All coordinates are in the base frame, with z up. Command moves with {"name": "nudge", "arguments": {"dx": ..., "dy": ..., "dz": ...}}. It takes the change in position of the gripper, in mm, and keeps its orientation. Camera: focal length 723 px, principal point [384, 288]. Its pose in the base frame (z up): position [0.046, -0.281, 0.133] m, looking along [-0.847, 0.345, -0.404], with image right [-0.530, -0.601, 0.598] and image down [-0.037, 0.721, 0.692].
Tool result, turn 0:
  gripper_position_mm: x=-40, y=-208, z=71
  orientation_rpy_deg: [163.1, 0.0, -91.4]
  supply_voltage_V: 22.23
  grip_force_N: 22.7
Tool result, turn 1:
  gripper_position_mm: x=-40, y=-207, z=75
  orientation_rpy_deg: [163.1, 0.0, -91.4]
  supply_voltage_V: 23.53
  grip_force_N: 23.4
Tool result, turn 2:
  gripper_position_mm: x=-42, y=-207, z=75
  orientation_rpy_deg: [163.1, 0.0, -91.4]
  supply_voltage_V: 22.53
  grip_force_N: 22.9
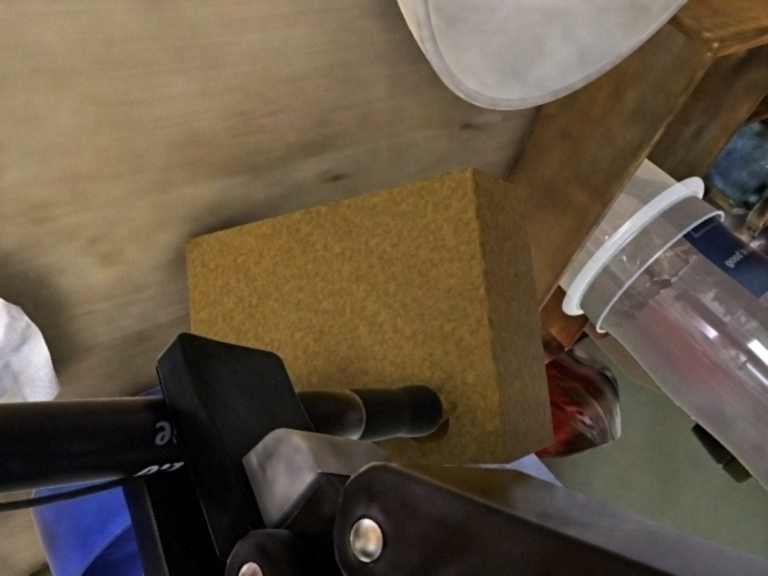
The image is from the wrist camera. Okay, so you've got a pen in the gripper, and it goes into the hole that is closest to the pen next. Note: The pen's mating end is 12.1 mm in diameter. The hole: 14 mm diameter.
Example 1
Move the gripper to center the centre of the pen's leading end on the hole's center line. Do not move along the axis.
{"name": "nudge", "arguments": {"dx": 0, "dy": 9, "dz": -4}}
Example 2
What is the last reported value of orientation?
[163.1, 0.0, -91.4]
